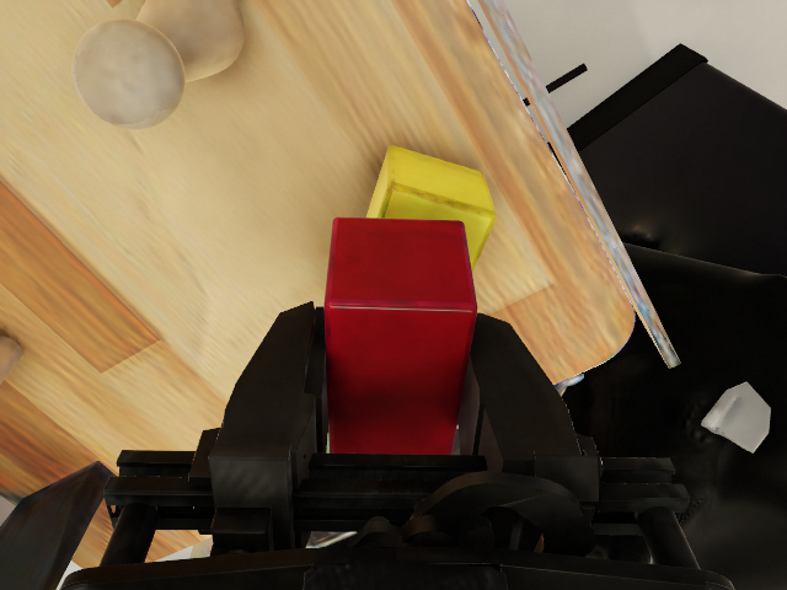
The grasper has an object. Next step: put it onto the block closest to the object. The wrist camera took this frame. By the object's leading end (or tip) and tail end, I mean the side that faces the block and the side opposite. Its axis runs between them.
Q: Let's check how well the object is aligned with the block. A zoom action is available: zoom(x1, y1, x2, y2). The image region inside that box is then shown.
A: zoom(190, 70, 590, 470)
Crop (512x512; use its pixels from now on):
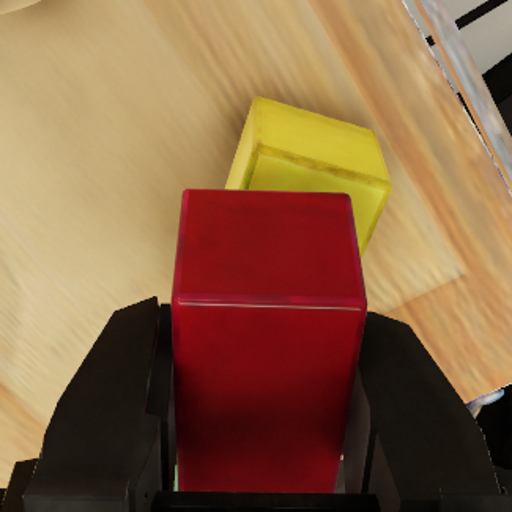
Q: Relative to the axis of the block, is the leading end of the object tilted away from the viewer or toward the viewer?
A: Toward
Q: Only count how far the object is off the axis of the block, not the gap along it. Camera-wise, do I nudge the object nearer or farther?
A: farther
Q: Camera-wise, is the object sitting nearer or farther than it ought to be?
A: nearer
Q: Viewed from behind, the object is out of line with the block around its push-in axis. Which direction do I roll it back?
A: Clockwise
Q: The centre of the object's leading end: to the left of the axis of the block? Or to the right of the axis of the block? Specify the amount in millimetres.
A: Left, 3.9 mm
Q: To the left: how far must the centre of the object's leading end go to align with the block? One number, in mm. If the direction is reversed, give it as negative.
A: -3.9
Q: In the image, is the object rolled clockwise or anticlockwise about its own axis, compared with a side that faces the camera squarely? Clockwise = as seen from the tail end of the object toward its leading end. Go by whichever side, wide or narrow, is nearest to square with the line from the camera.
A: Clockwise
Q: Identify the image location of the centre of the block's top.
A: [277, 291]
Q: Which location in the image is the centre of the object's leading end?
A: [259, 313]
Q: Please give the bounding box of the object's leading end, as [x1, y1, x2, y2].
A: [181, 184, 351, 413]
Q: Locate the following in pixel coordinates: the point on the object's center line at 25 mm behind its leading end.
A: [260, 410]
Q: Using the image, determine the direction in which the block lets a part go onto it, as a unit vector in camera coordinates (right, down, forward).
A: [-0.01, -0.54, 0.84]
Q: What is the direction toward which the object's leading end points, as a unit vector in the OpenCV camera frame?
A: [-0.01, -0.66, 0.75]
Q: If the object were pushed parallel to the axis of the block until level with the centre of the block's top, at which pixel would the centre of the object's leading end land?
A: [259, 280]
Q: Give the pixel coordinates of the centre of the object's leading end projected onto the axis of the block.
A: [279, 324]
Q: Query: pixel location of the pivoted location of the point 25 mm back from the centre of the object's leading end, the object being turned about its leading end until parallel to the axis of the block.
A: [260, 394]
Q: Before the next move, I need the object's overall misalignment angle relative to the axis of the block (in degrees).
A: 9.1°
